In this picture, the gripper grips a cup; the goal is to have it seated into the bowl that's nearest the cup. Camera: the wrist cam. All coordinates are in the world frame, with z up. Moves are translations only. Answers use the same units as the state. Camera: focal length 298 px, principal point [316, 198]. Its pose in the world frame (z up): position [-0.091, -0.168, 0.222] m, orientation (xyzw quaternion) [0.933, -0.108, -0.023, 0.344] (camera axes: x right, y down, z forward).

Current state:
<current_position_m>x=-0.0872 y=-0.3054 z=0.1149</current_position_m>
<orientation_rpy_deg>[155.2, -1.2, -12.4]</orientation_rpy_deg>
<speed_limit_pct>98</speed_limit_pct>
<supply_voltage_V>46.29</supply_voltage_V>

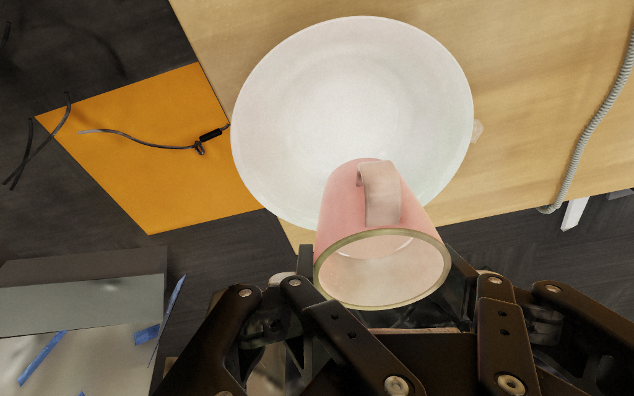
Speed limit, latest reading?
98%
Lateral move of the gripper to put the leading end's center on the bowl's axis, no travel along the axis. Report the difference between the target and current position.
x=-0.0029 y=0.0142 z=0.0000
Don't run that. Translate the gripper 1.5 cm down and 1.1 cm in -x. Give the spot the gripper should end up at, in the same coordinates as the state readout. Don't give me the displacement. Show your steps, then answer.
Now at x=-0.0872 y=-0.3054 z=0.1149
Move by x=-0.0110 y=0.0000 z=-0.0150
x: -0.0872 - 0.0110 = -0.0982
y: -0.3054 + 0.0000 = -0.3054
z: 0.1149 - 0.0150 = 0.0999
=> x=-0.0982 y=-0.3054 z=0.0999
